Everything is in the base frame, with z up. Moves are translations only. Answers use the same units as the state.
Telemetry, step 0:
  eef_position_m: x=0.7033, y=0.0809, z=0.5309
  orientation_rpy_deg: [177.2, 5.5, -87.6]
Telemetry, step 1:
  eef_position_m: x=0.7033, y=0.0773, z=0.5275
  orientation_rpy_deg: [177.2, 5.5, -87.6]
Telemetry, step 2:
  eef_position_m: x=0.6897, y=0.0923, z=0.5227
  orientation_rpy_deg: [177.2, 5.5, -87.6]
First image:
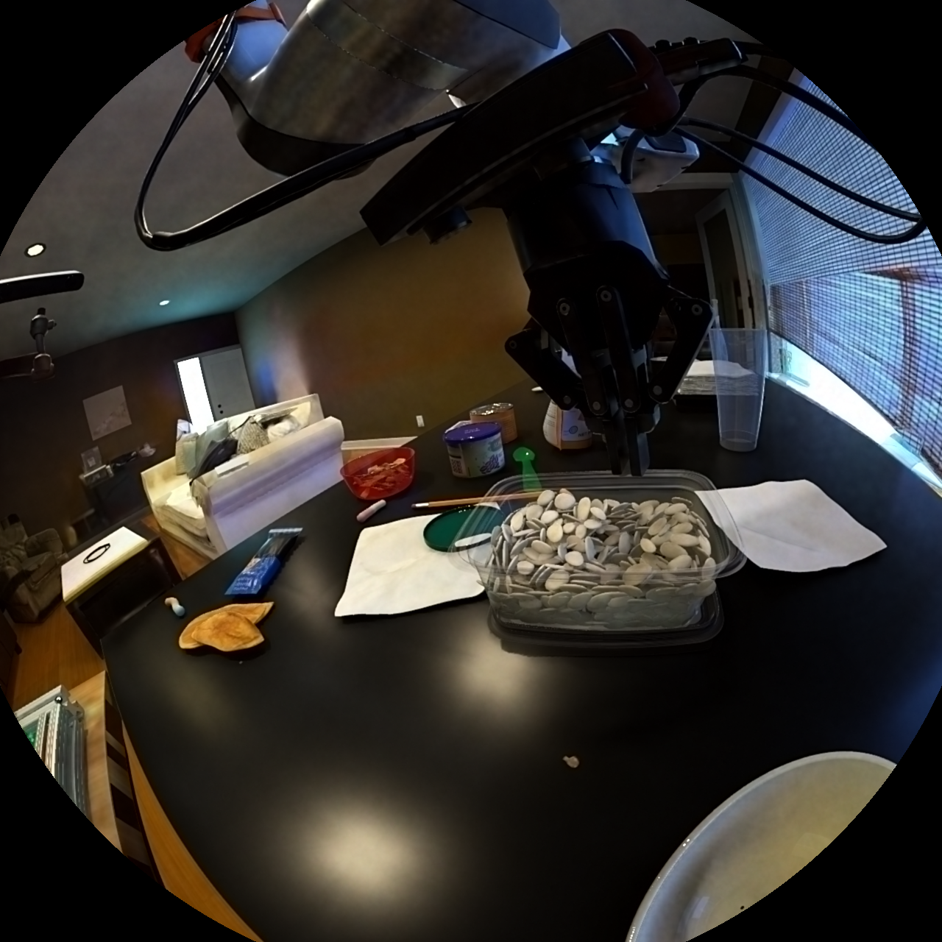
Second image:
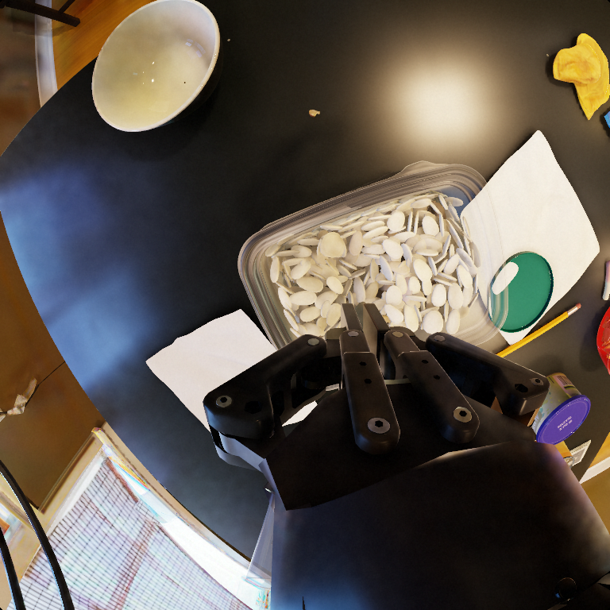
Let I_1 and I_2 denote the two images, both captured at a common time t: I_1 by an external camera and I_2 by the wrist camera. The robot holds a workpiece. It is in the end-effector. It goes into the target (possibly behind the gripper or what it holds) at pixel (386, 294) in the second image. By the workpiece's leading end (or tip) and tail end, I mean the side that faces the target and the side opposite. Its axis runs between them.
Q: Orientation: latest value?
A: [177.2, 5.5, -87.6]
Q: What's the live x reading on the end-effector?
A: 0.6897 m
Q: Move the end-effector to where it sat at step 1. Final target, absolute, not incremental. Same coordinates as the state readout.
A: x=0.7033, y=0.0773, z=0.5275
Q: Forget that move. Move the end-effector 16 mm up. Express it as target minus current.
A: x=0.0000, y=0.0000, z=0.0160
